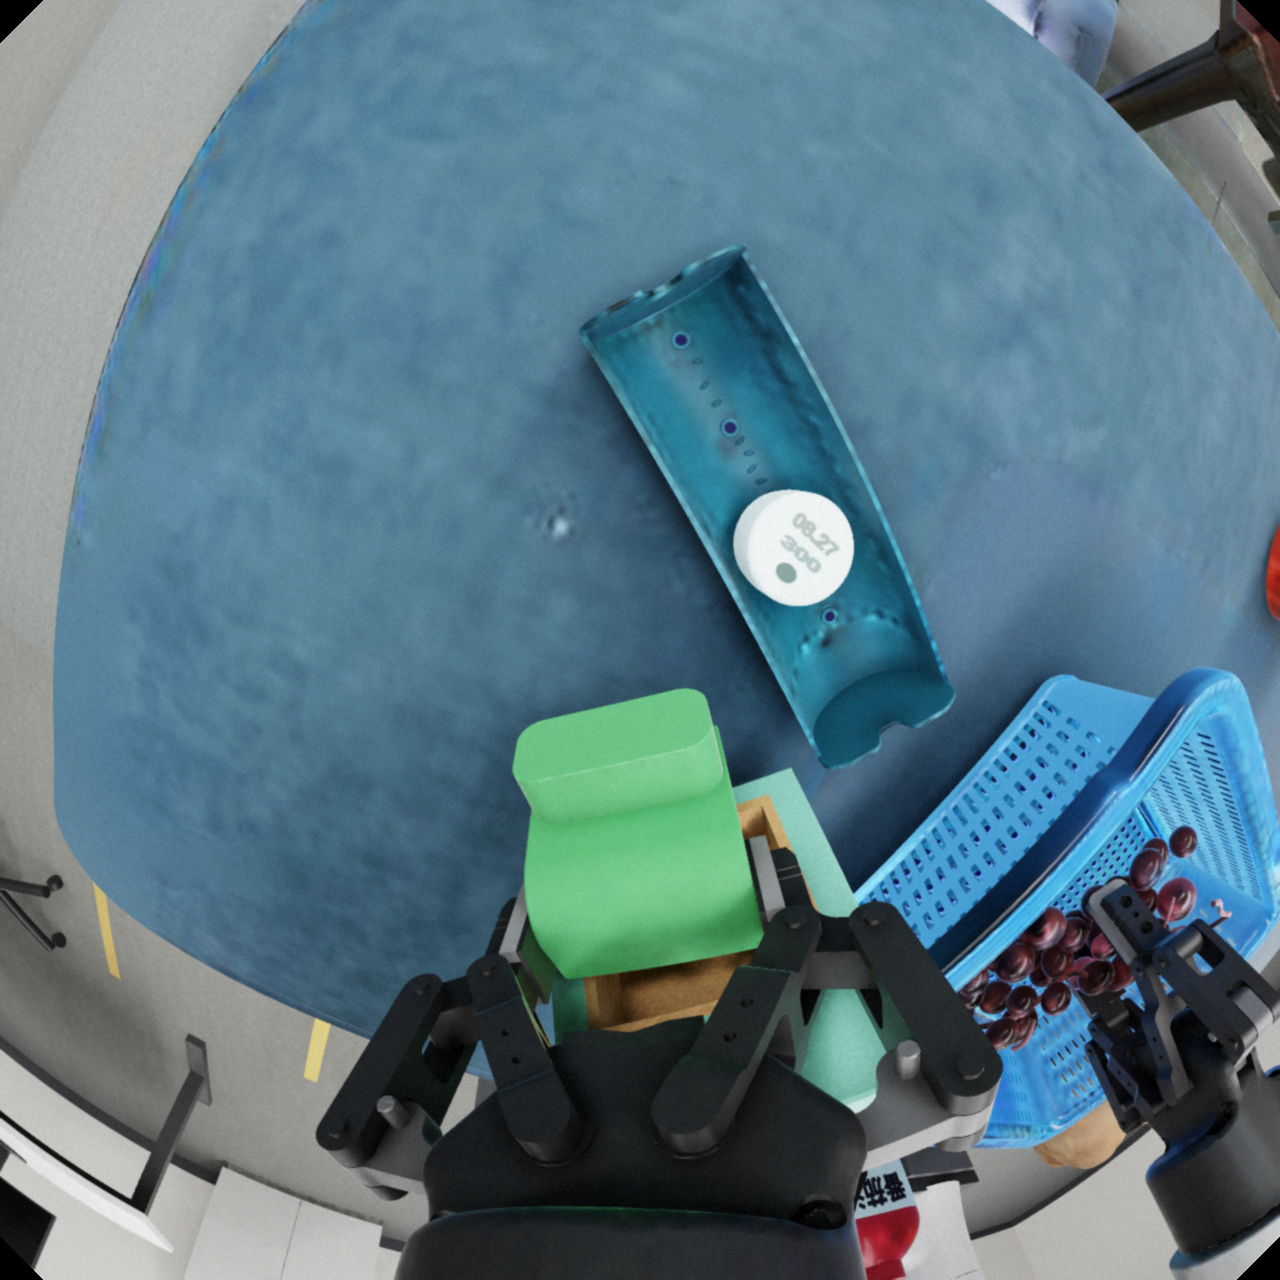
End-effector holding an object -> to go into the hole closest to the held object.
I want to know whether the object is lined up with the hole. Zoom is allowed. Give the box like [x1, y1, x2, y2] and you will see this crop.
[460, 610, 950, 1100]
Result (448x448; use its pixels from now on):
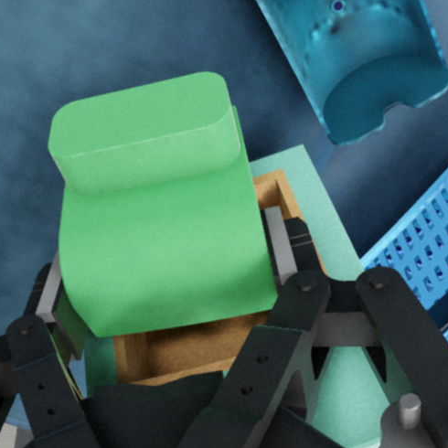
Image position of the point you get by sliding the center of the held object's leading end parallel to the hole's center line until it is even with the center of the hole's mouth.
(181, 253)
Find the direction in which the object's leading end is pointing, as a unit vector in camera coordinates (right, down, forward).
[0.25, 0.82, 0.51]
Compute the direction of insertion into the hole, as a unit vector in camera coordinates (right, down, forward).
[0.28, 0.81, 0.51]
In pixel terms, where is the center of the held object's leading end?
(180, 251)
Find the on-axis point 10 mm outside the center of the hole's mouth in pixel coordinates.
(204, 259)
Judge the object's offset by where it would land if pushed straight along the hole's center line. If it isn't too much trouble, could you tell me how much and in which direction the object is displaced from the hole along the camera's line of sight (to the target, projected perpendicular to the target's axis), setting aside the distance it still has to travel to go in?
14.1 mm away from the camera
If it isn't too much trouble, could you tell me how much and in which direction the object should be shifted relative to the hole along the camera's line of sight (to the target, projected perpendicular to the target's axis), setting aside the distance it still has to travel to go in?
14.1 mm toward the camera
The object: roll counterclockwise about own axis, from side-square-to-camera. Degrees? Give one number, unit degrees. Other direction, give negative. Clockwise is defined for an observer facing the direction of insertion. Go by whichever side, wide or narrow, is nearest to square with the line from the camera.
-14.7
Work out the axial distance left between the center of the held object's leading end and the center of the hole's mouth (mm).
1.4
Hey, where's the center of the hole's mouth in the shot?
(210, 274)
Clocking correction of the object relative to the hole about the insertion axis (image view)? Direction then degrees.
CCW 5.7 deg
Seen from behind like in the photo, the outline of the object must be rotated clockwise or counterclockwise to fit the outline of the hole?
counterclockwise
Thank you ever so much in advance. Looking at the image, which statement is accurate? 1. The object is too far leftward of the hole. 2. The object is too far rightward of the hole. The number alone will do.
1
